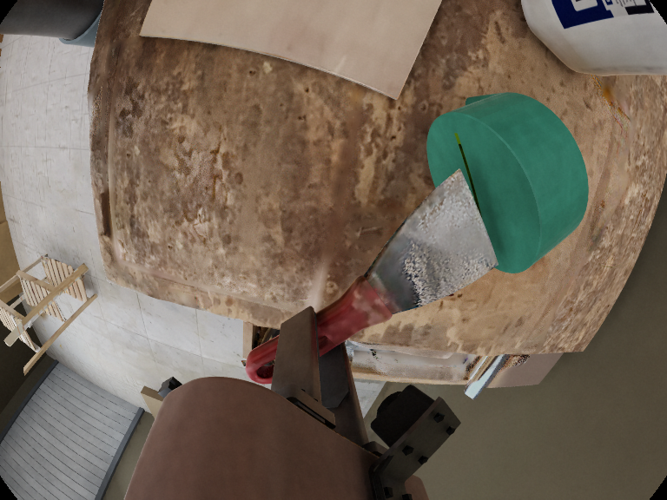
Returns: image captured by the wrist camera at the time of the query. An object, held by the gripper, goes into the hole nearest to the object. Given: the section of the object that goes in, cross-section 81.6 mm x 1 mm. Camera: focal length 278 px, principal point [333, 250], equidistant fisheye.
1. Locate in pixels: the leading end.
[482, 220]
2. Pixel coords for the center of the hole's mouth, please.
[475, 197]
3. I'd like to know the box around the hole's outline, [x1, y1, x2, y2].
[459, 143, 486, 243]
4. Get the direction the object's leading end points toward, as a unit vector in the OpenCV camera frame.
[0.81, -0.57, -0.11]
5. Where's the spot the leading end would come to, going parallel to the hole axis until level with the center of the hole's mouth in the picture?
[497, 212]
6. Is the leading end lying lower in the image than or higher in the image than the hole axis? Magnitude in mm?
17.2 mm lower
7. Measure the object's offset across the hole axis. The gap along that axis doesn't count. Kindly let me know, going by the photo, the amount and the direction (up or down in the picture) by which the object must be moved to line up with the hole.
Up, 17.2 mm
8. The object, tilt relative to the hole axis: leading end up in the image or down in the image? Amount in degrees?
6 deg up
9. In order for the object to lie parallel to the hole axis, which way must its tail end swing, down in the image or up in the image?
up
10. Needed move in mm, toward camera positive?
-16.5 mm
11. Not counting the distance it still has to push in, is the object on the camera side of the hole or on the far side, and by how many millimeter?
On the camera side, 16.5 mm.
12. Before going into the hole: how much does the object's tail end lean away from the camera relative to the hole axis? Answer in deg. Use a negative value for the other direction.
6
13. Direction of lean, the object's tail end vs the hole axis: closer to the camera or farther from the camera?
farther
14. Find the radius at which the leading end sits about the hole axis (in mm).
23.8
